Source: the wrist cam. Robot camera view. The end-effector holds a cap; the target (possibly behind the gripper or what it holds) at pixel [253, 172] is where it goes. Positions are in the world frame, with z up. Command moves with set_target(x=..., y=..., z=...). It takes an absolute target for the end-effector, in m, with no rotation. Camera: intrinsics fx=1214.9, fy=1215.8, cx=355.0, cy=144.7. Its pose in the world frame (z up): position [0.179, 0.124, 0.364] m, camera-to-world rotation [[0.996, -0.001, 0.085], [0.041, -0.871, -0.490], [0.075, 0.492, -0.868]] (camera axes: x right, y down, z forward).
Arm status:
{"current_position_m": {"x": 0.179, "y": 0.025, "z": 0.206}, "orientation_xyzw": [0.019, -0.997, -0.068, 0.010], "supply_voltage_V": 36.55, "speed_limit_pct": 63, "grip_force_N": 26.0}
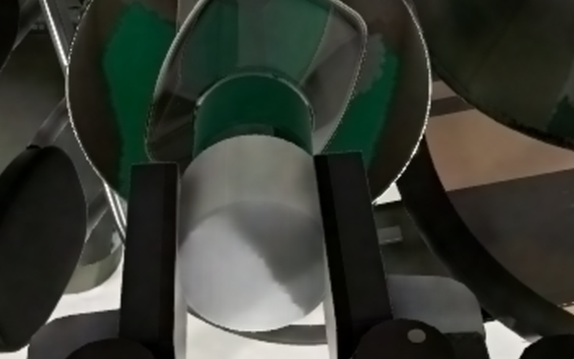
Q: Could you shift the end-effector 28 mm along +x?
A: set_target(x=0.207, y=0.025, z=0.206)
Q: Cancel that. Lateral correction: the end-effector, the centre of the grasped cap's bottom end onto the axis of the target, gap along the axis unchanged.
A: set_target(x=0.179, y=0.022, z=0.206)
